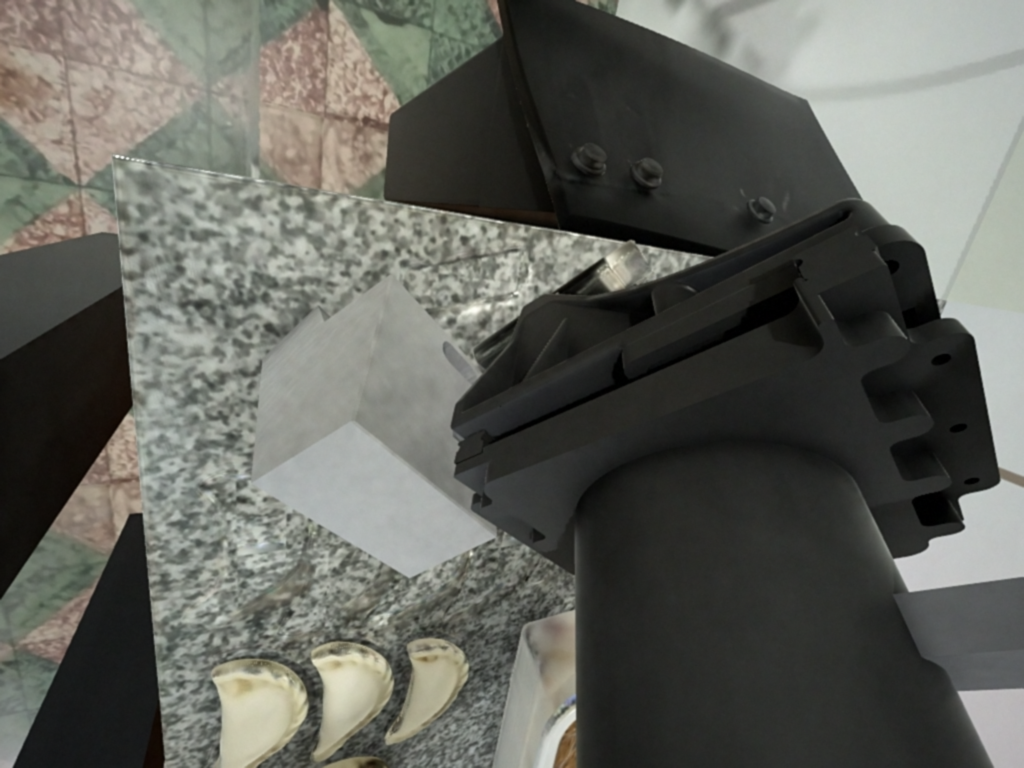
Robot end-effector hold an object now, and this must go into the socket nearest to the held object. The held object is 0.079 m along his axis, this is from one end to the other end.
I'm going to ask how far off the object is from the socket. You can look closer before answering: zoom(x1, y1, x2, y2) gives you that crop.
zoom(340, 150, 650, 460)
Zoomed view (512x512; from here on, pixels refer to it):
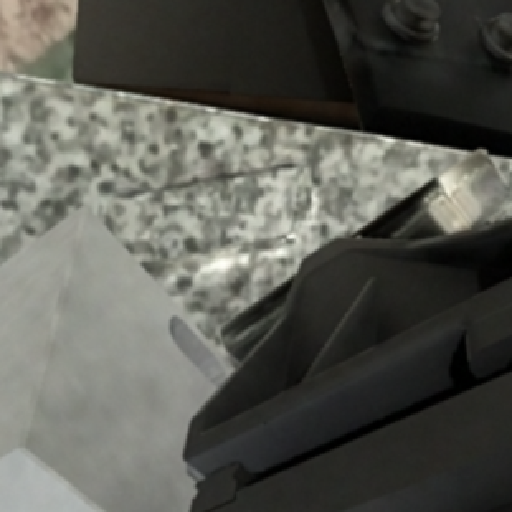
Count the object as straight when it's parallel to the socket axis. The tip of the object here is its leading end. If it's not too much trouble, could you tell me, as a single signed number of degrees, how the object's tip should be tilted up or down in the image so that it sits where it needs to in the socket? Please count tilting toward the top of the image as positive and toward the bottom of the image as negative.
+3°
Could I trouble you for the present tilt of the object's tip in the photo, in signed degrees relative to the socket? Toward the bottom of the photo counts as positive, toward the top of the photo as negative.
+3°
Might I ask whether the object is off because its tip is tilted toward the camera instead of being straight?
No
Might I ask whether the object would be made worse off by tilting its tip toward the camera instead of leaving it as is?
No
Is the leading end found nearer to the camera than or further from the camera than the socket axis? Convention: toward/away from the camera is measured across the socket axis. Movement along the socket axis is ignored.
nearer
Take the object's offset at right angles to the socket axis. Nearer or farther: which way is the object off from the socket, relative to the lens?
Nearer
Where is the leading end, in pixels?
(246, 359)
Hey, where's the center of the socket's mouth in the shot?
(200, 355)
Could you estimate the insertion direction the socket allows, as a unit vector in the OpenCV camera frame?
[-0.83, 0.48, 0.28]
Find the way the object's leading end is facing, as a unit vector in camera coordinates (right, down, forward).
[-0.78, 0.49, 0.38]
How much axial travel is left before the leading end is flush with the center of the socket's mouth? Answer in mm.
13 mm
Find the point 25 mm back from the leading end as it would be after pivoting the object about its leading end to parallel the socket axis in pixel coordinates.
(325, 312)
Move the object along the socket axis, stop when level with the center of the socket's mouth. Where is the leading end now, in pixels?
(207, 382)
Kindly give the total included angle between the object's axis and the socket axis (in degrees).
7
